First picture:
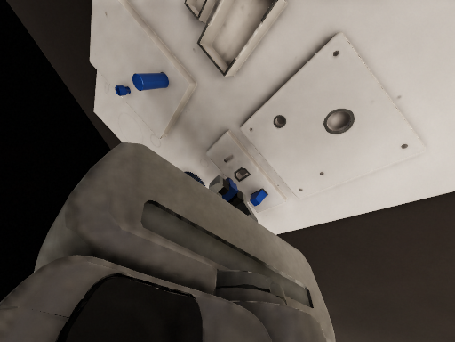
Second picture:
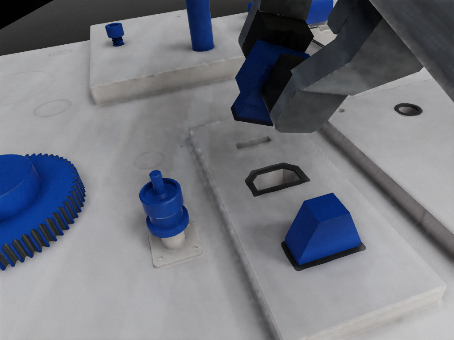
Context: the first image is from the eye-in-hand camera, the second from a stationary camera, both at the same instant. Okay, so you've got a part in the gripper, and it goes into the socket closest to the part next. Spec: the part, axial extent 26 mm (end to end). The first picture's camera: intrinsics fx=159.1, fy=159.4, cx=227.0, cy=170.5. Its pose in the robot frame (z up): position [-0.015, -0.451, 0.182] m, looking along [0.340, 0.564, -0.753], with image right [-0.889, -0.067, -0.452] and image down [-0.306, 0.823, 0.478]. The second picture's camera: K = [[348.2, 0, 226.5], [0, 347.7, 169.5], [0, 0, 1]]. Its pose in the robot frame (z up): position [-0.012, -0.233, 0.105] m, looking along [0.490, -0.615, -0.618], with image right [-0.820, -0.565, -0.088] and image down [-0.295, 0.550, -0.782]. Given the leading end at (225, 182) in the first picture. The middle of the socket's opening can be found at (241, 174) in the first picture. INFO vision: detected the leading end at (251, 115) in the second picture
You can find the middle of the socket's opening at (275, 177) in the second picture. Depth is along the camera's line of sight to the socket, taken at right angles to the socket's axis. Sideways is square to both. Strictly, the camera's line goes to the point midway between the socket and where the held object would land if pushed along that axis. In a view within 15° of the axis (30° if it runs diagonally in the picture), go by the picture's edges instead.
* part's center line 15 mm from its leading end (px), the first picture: (227, 189)
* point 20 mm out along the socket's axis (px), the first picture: (235, 182)
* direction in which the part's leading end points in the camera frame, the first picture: [-0.09, -0.45, 0.89]
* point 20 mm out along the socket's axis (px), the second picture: (275, 135)
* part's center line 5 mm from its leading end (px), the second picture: (257, 105)
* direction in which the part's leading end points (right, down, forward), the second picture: [-0.43, 0.58, 0.69]
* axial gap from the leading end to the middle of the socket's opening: 26.3 mm
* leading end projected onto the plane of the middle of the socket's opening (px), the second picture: (254, 171)
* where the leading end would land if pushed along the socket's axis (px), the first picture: (234, 172)
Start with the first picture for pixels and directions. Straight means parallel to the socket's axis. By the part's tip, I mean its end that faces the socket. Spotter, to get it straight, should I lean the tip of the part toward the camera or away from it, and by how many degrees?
Toward the camera, 22°
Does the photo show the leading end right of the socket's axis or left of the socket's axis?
left
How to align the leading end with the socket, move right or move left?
right
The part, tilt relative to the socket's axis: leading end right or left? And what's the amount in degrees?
left, 24°
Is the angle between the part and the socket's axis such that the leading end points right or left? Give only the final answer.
left
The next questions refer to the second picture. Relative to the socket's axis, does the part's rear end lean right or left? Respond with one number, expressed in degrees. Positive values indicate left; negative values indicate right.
-31
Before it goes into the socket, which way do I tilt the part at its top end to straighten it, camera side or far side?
Far side
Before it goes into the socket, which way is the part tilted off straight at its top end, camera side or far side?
Camera side
